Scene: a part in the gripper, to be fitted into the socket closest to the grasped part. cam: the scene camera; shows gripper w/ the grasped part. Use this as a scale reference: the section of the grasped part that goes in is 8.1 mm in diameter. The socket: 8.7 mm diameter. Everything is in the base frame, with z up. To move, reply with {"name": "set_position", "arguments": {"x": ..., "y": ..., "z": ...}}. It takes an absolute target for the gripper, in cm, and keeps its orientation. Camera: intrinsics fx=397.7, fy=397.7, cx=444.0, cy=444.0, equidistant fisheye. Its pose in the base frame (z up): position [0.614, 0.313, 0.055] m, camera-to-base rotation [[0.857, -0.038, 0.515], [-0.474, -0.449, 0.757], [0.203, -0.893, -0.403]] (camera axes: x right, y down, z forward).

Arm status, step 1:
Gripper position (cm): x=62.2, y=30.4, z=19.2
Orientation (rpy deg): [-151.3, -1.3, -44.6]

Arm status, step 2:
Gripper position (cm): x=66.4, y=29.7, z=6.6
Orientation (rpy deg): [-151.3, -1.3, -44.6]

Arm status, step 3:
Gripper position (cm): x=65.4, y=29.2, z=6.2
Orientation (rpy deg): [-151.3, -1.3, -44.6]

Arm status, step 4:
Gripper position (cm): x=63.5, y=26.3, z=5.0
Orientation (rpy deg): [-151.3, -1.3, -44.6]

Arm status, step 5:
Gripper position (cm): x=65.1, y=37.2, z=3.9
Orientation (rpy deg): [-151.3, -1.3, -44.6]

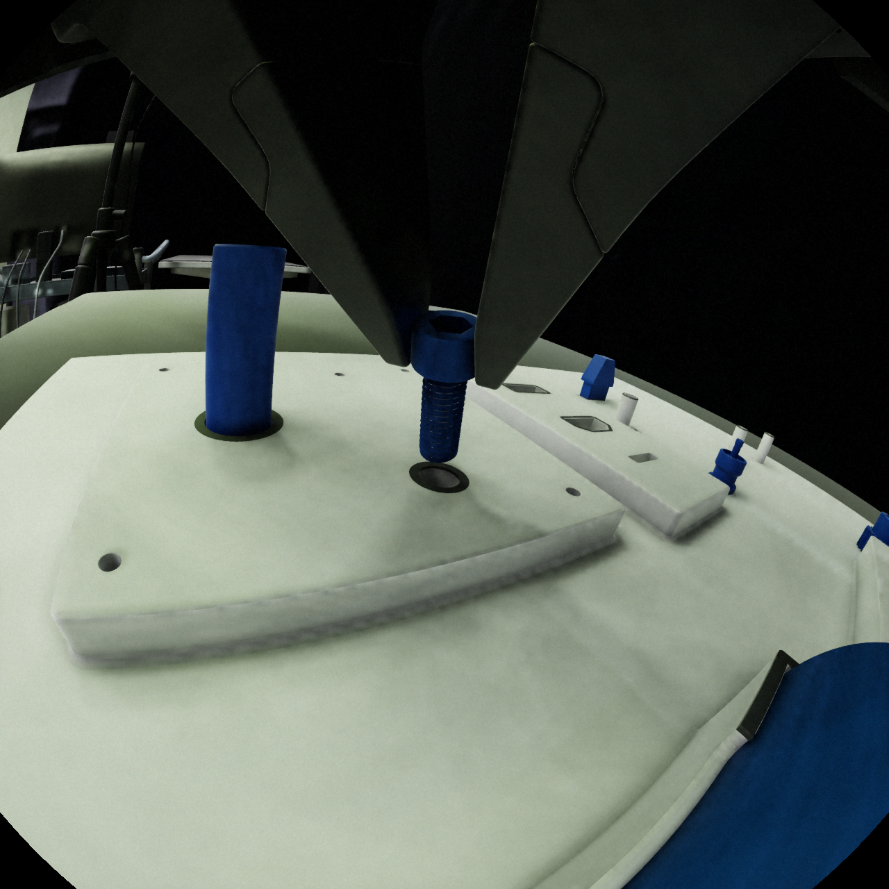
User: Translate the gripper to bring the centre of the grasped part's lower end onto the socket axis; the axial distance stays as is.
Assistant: {"name": "set_position", "arguments": {"x": 65.1, "y": 36.9, "z": 3.9}}
